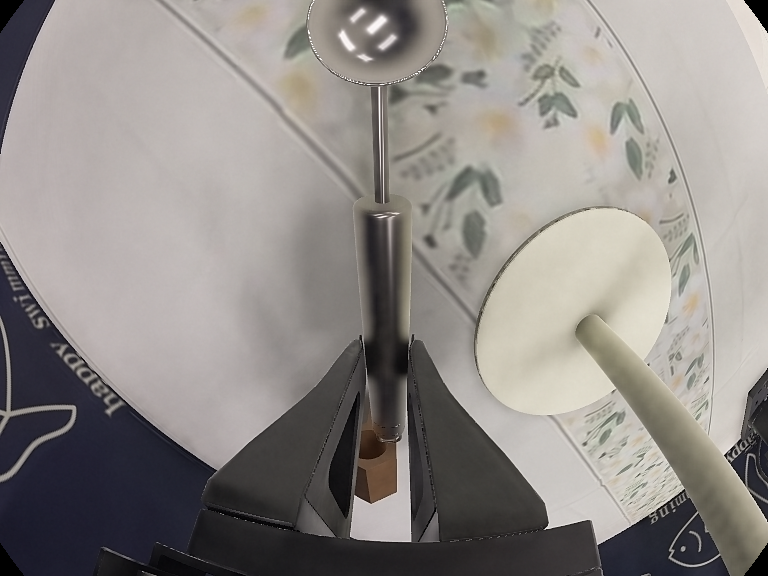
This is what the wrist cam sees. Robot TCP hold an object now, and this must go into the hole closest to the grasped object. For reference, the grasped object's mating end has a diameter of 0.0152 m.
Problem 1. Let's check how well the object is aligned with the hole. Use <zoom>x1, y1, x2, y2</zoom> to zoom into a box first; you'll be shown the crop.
<zoom>290, 340, 460, 510</zoom>
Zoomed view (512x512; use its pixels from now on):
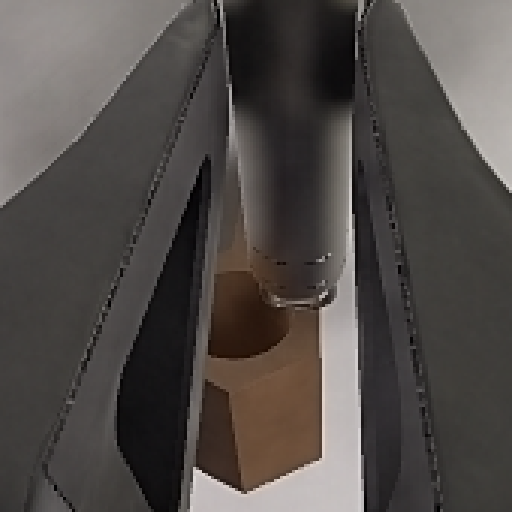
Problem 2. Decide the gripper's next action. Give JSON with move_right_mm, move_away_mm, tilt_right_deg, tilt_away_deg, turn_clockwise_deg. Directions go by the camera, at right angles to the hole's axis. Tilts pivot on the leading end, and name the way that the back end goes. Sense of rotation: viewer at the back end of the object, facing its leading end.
{"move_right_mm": -10.8, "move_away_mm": 0.0, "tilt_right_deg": 0, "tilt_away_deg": 11, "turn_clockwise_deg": 0}
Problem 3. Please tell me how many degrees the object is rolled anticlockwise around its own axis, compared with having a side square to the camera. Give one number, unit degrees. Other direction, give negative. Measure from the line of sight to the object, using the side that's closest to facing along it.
-3
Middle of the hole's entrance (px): (235, 313)
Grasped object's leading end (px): (299, 308)
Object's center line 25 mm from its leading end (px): (296, 233)
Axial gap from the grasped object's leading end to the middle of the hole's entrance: 0.3 mm
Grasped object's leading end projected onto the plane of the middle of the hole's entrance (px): (299, 309)
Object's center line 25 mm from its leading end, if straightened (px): (295, 209)
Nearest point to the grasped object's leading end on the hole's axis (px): (235, 312)
